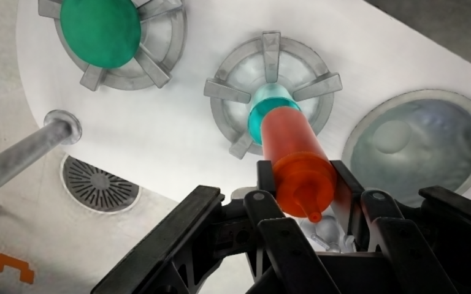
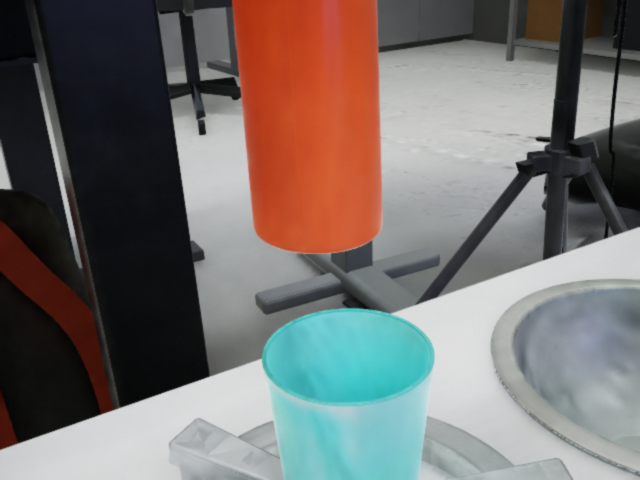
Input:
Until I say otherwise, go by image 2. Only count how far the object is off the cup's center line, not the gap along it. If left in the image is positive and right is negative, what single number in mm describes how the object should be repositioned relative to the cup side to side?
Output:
-6.8 mm
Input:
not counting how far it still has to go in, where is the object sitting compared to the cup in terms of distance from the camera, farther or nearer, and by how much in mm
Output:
farther, 8.5 mm
